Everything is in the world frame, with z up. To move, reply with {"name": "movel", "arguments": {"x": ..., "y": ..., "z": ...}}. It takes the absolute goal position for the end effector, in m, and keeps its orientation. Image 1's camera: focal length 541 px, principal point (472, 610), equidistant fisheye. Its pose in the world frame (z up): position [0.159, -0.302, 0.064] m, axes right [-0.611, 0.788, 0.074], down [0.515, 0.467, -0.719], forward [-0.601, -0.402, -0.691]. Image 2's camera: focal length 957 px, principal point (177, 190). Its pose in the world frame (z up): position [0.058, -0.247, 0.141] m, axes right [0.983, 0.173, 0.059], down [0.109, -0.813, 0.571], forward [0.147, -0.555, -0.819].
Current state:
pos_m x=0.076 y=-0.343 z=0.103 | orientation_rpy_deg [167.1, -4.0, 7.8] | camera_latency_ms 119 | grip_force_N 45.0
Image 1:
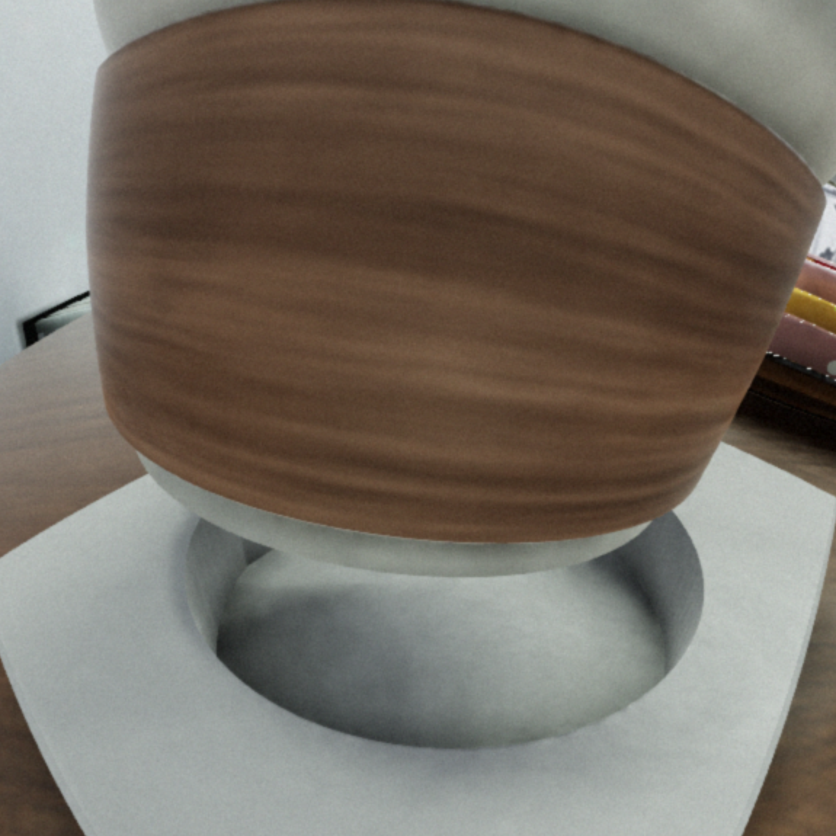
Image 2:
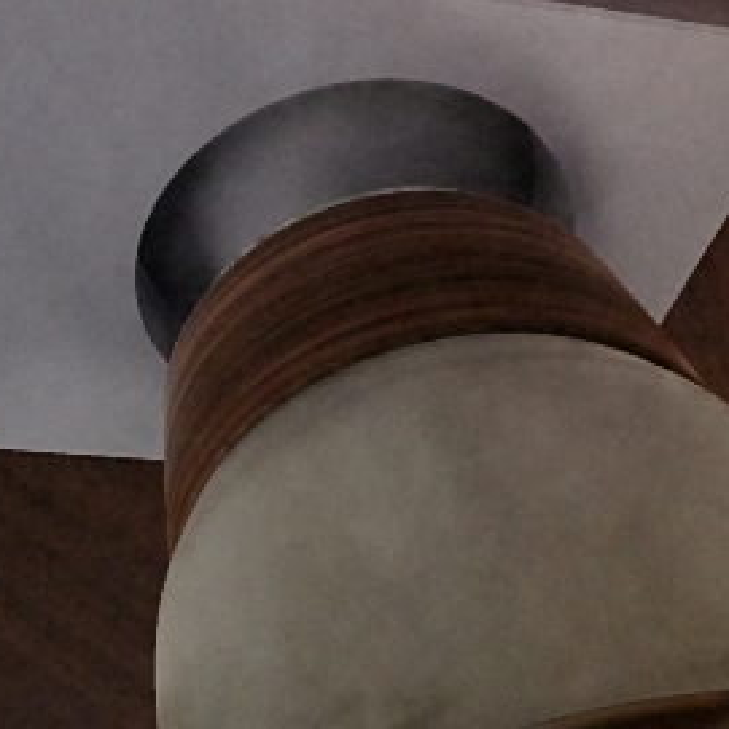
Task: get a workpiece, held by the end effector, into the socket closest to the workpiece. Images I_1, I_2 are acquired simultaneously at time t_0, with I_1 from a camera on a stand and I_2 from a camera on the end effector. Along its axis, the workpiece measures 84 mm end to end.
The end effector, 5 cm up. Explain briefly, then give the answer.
Now at x=0.076 y=-0.343 z=0.103
Move by x=0.000 y=0.000 z=0.050
x: 0.076 + 0.000 = 0.076
y: -0.343 + 0.000 = -0.343
z: 0.103 + 0.050 = 0.153
Answer: {"name": "movel", "arguments": {"x": 0.076, "y": -0.343, "z": 0.153}}
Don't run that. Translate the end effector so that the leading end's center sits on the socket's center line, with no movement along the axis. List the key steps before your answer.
Now at x=0.076 y=-0.343 z=0.103
Move by x=-0.003 y=0.005 z=0.000
x: 0.076 - 0.003 = 0.073
y: -0.343 + 0.005 = -0.338
z: 0.103 + 0.000 = 0.103
Answer: {"name": "movel", "arguments": {"x": 0.073, "y": -0.338, "z": 0.103}}
